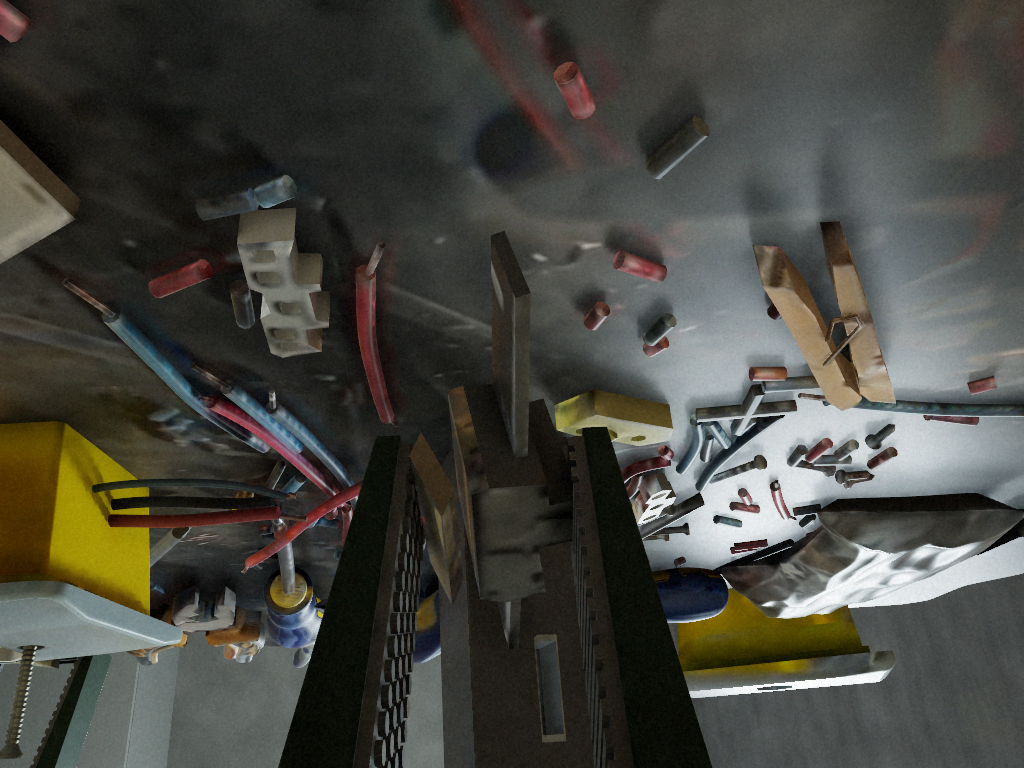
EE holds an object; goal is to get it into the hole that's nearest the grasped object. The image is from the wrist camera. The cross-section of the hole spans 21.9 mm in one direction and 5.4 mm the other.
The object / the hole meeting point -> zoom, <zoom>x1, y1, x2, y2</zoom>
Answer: <zoom>260, 278, 750, 768</zoom>
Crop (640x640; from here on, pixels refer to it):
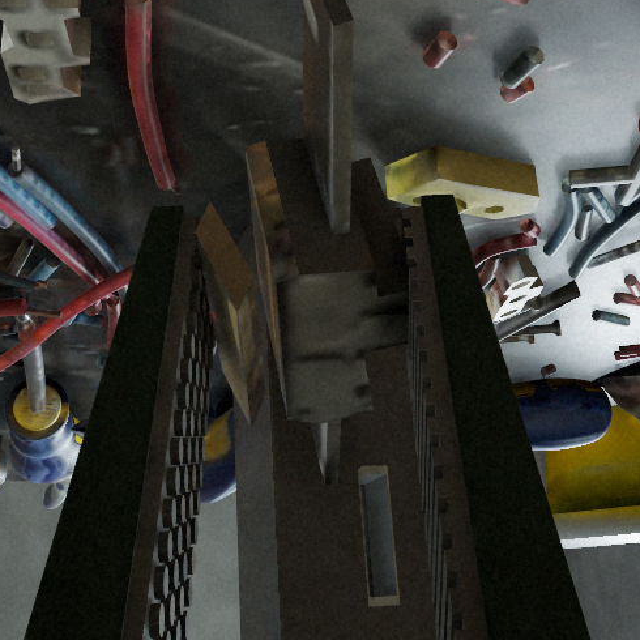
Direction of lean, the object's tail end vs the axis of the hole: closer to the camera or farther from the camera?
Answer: Closer
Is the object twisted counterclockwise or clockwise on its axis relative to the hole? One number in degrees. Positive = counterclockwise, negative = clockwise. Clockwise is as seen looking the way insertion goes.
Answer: +5
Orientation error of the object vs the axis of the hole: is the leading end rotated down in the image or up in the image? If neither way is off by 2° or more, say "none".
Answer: Down
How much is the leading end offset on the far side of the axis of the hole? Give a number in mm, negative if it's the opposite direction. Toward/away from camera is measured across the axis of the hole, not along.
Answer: -6.8
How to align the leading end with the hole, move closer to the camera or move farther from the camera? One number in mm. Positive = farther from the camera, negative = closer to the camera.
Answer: +6.8
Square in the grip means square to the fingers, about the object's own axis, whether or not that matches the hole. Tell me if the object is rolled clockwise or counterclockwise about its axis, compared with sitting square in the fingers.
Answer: Counterclockwise
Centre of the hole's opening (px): (378, 533)
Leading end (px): (320, 439)
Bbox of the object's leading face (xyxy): [303, 396, 338, 486]
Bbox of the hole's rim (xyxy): [361, 474, 397, 597]
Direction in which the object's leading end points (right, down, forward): [0.01, 0.75, 0.66]
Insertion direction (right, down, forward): [-0.27, 0.43, 0.86]
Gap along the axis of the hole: 12.4 mm
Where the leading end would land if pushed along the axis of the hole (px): (303, 451)
